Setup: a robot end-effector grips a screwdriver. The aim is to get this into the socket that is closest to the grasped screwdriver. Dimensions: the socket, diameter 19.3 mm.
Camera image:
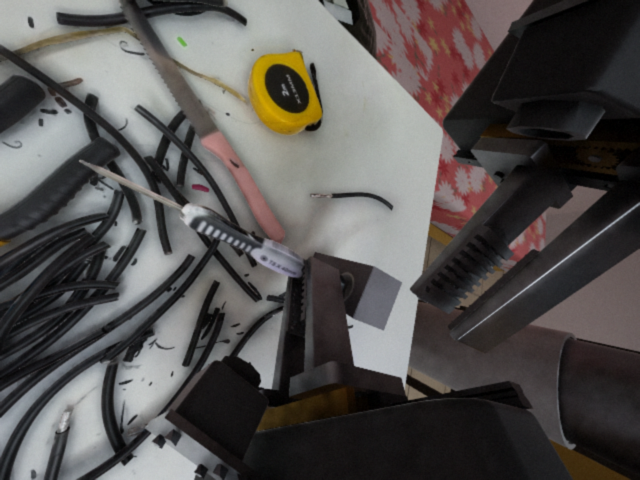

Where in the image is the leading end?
[337, 287]
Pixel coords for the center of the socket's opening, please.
[342, 287]
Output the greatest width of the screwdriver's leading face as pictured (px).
26 px
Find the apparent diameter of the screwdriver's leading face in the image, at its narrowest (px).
15 px
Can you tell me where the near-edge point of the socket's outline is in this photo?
[350, 290]
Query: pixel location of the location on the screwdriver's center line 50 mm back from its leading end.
[275, 256]
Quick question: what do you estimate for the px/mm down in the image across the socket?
1.4
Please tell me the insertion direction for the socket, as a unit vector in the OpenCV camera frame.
[0.78, 0.44, 0.44]
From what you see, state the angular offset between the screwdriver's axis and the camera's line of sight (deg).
55.1°
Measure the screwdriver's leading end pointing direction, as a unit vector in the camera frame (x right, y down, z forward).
[0.78, 0.46, 0.42]
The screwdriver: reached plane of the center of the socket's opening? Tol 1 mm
no
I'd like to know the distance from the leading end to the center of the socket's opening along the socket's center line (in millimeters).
5.3 mm
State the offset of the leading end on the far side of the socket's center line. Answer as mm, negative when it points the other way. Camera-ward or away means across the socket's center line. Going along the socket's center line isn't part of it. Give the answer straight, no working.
-1.6
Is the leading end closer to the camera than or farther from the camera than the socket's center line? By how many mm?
closer, 1.6 mm
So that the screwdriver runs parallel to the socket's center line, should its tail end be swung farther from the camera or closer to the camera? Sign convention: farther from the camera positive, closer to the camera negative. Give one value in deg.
-1.0
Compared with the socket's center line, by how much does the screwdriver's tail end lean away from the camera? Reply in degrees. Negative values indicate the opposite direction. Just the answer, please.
1.0
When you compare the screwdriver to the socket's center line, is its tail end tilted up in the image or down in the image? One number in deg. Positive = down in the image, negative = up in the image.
-1.1
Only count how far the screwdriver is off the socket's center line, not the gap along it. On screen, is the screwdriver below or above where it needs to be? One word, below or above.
below
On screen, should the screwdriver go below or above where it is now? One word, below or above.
above
